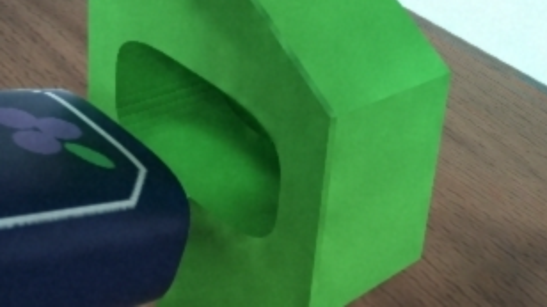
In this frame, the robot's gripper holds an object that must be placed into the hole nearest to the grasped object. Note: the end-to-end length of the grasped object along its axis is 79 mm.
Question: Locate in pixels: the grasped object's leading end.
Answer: (103, 189)
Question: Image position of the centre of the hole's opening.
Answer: (191, 135)
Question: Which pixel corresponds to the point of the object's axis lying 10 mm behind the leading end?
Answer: (33, 198)
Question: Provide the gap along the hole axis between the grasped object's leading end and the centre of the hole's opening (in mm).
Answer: 11.8
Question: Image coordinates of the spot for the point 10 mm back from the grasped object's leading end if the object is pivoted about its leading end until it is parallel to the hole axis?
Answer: (31, 215)
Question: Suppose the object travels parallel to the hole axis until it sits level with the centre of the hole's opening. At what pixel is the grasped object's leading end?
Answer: (177, 161)
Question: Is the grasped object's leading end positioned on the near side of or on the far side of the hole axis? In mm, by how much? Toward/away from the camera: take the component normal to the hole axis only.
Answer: 6.3 mm to the far side
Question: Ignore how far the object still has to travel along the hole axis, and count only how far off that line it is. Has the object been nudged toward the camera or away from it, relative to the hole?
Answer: Away from it
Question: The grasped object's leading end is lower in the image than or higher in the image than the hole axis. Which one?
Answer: Lower
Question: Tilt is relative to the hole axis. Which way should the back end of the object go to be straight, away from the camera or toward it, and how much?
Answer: Away from the camera, 9.4 degrees.
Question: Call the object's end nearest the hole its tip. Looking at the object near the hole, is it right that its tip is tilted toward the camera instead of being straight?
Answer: No
